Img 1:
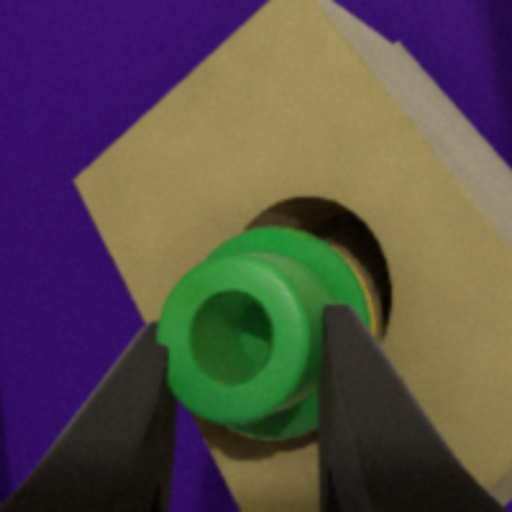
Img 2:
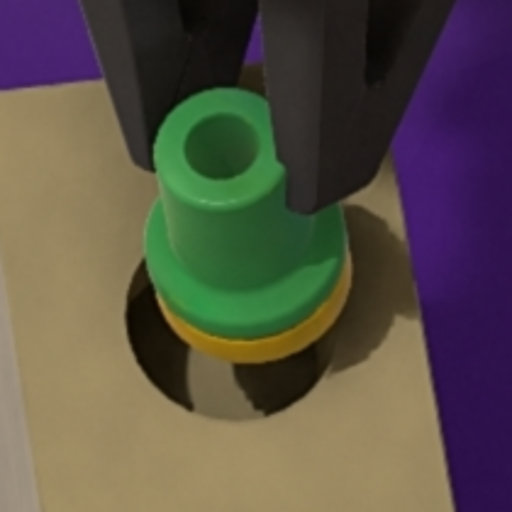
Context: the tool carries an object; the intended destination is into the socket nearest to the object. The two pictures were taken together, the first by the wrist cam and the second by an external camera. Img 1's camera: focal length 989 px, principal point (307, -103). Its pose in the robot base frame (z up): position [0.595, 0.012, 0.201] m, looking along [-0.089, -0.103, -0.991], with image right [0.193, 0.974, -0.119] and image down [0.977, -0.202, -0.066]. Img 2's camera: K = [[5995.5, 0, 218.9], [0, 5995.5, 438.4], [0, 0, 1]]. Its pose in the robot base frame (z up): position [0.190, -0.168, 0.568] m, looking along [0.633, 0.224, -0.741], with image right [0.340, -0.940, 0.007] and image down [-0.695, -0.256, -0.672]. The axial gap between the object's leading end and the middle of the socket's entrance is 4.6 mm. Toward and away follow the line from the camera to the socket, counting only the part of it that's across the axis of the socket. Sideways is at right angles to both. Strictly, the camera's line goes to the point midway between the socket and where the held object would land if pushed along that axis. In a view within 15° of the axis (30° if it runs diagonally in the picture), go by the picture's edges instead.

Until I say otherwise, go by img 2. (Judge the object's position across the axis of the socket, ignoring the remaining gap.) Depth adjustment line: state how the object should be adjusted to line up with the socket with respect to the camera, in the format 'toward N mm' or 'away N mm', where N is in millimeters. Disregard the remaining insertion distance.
toward 4.0 mm
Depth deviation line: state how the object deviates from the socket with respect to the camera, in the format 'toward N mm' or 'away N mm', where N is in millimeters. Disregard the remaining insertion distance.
away 4.0 mm
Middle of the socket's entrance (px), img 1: (303, 293)
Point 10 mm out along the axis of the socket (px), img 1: (268, 290)
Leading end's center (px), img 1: (286, 326)
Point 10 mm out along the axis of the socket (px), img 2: (242, 291)
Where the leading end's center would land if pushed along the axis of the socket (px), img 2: (249, 288)
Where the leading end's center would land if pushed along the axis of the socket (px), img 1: (301, 327)
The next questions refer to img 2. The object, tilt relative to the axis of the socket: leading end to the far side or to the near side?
Near side
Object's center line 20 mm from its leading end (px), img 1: (254, 333)
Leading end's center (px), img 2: (254, 276)
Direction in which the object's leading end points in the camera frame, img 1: [0.15, 0.36, 0.92]
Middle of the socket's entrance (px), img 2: (232, 317)
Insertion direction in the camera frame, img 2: [-0.11, 0.28, 0.95]
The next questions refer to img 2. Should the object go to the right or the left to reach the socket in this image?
The left
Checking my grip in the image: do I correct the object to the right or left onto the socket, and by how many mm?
Left, 0.6 mm
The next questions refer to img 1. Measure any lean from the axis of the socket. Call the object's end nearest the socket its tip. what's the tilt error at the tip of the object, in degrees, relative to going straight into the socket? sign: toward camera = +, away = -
-16°
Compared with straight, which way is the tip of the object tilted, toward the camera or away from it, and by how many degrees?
Away from the camera, 16°
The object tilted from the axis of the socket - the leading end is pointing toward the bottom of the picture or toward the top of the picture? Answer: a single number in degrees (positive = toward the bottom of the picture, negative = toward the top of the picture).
-2
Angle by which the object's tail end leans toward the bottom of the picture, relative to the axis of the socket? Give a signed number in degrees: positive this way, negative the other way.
2
